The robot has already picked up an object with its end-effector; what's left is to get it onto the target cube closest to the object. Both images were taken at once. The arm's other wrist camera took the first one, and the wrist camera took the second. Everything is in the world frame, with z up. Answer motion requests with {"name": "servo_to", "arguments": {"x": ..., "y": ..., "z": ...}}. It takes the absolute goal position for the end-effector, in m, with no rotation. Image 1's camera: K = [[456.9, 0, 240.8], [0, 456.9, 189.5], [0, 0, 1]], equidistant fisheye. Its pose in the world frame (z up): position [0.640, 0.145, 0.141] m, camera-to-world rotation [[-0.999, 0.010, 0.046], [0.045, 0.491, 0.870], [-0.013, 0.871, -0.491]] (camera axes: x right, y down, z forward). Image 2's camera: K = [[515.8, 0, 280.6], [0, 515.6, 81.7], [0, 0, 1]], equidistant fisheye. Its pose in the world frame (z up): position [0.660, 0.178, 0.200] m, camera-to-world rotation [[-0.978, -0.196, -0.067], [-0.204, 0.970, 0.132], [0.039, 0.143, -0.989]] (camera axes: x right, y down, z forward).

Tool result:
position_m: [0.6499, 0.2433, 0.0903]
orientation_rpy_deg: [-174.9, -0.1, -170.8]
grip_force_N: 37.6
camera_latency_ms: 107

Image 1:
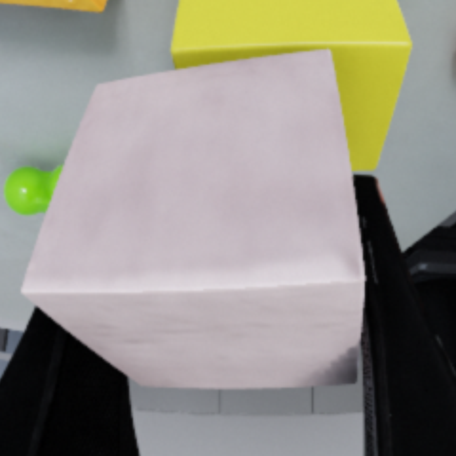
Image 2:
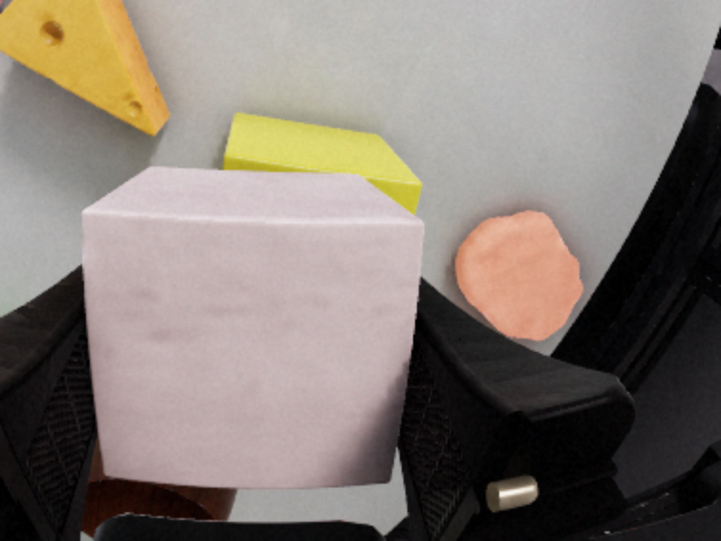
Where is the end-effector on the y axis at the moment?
0.2433
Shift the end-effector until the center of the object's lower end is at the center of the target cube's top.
{"name": "servo_to", "arguments": {"x": 0.6328, "y": 0.2406, "z": 0.0826}}
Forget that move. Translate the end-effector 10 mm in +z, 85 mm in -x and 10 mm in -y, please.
{"name": "servo_to", "arguments": {"x": 0.5649, "y": 0.2333, "z": 0.1003}}
